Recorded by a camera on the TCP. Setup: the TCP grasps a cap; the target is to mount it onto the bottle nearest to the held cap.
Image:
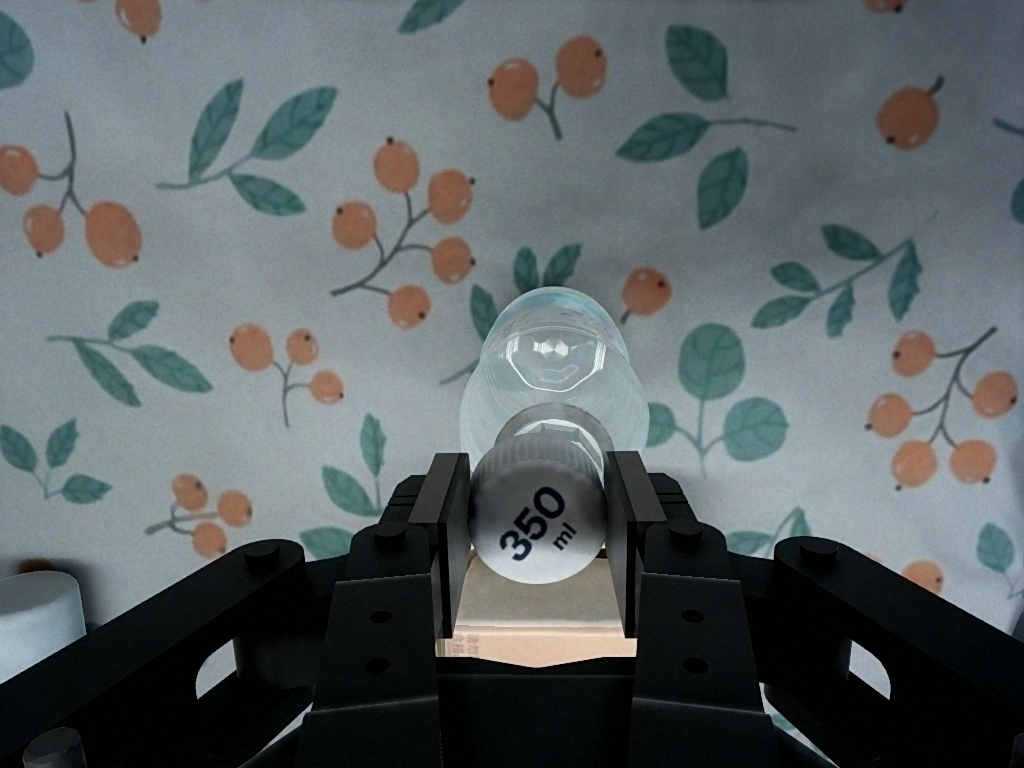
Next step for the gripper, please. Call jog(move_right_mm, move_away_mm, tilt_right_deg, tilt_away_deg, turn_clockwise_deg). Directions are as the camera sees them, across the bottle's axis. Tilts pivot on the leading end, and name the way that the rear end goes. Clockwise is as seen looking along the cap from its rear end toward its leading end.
jog(4.1, 2.9, -5, -4, 0)
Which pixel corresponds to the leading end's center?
(535, 493)
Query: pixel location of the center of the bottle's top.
(553, 483)
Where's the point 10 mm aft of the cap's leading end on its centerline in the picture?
(537, 515)
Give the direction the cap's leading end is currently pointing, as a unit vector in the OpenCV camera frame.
[-0.02, -0.32, 0.95]
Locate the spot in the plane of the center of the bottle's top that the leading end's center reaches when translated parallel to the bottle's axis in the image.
(536, 471)
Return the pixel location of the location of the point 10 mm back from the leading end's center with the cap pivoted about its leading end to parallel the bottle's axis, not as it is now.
(533, 511)
